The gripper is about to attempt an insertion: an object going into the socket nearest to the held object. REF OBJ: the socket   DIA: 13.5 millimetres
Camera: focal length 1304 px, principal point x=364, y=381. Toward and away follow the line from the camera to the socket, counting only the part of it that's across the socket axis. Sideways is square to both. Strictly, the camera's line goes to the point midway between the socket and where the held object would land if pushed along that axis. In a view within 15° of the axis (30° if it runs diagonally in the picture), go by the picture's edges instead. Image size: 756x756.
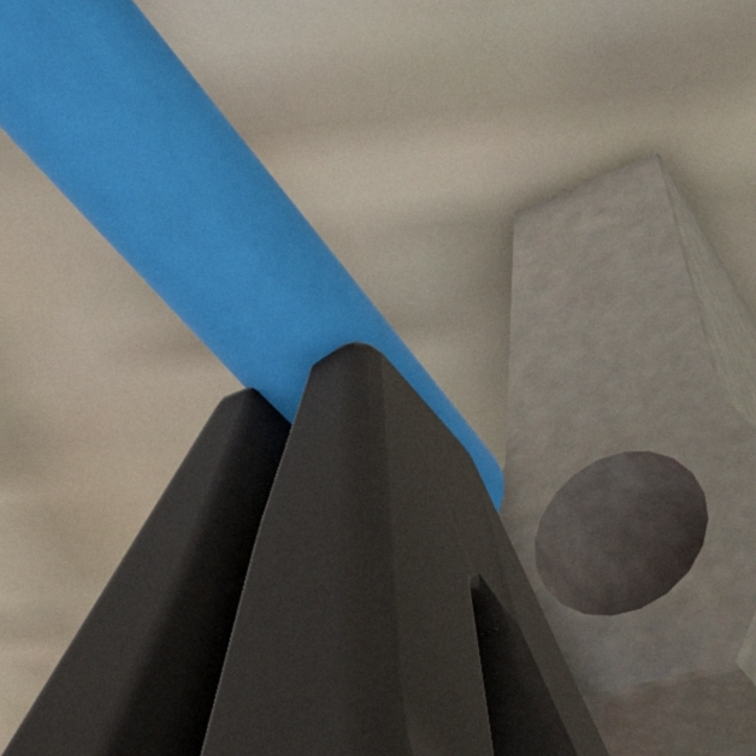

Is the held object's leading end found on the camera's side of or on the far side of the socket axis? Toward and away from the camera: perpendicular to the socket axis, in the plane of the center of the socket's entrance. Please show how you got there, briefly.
Leading end at x=447, y=505, socket at x=618, y=530
Gap along the axis ≈ 9.4 mm
Pushed straight in, it lands at x=507, y=565
Its miss has a component of 49.7 px away from the camera
Scale that way ≈ 10.62 px/mm
Offset = 49.7 / 10.62 = 4.7 mm
Final answer: far side
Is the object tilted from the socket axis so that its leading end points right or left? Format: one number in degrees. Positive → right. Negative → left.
-3
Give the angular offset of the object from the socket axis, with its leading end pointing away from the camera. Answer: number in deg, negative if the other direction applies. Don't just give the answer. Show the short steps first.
Leading end at x=447, y=505
30 mm back along its center line: x=225, y=247
If it were straight, that would be at x=188, y=248
The difference has a component of 22.8 px towards the camera
At about 9.37 px/mm, that's 22.8 / 9.37 = 2.4 mm
Its back end leans asin(2.4 / 30) = 5° that way, so its leading end points away from the camera
Final answer: 5
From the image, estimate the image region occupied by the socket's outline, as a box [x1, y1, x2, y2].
[534, 451, 707, 614]
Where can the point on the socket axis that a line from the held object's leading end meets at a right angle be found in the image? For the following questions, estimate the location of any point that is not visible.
x=563, y=466
